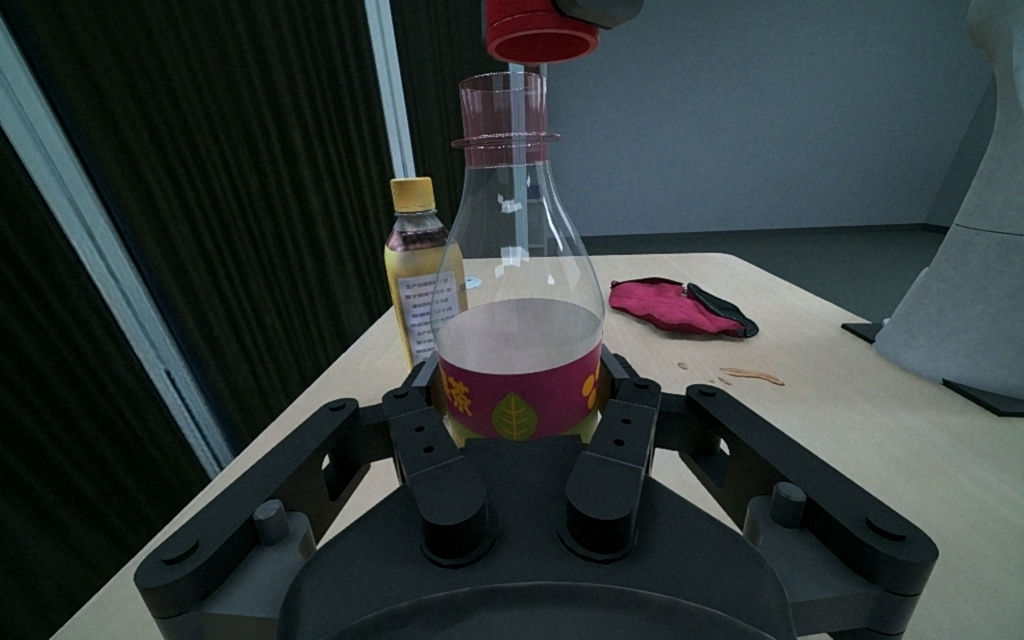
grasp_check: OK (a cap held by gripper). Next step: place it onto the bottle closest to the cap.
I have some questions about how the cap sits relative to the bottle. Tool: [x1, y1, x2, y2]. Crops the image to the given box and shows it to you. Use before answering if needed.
[420, 0, 700, 280]
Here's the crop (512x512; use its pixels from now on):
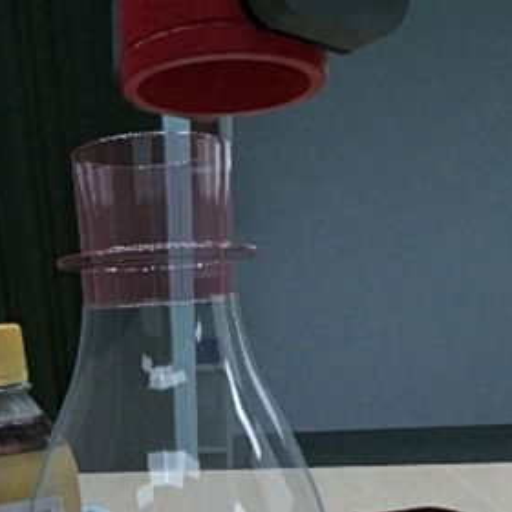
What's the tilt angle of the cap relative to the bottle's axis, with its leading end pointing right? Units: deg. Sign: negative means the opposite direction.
-2
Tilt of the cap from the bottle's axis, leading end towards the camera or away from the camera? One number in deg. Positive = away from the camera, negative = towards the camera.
0
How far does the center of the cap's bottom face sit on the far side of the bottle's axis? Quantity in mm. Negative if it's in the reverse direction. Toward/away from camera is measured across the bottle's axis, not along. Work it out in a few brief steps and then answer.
Leading end at x=223, y=90, bottle at x=151, y=150
Gap along the axis ≈ 6.2 mm
Pushed straight on, it lands at x=223, y=141
Its miss has a component of 4.5 px towards the camera
Scale that way ≈ 1.47 px/mm
Offset = 4.5 / 1.47 = 3.1 mm
Answer: -3.1
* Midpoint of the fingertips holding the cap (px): x=243, y=15
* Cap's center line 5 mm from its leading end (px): x=223, y=46
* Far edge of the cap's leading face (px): x=218, y=117
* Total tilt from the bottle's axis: 2 deg
